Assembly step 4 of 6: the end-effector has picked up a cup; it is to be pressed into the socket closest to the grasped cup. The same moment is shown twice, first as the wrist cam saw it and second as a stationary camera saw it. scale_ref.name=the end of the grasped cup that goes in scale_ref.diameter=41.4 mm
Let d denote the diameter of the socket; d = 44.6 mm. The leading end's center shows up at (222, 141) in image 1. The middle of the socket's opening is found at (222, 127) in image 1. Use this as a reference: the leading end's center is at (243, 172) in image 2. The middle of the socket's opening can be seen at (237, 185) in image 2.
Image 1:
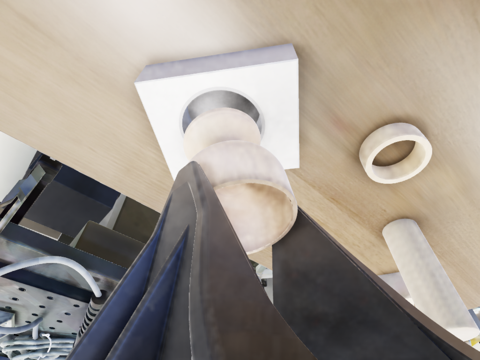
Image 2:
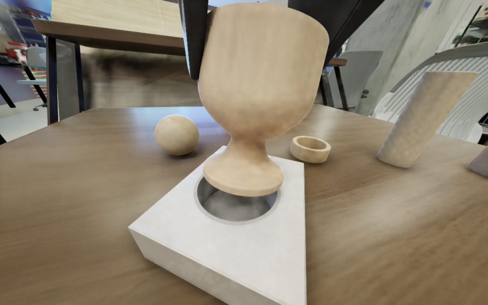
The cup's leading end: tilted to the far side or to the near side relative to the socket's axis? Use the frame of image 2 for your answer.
Near side

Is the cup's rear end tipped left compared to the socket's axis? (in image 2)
No

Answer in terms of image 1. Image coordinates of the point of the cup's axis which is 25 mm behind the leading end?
(228, 171)

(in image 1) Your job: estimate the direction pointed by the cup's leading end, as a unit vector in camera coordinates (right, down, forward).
[-0.17, -0.66, 0.73]

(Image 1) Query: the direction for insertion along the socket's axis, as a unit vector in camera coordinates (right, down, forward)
[0.01, -0.67, 0.74]

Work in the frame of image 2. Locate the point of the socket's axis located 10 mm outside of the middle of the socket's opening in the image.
(238, 171)

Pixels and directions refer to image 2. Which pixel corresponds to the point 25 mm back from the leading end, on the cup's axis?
(250, 124)

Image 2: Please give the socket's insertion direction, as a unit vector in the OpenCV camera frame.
[-0.05, 0.87, 0.48]

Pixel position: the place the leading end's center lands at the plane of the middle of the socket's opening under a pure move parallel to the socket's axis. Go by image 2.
(242, 186)

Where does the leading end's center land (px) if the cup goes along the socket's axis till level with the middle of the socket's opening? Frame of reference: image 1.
(223, 131)

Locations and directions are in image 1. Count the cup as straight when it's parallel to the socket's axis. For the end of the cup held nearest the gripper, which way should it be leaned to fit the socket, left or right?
left

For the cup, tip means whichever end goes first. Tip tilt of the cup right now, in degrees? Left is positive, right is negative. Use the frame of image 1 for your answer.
+11°
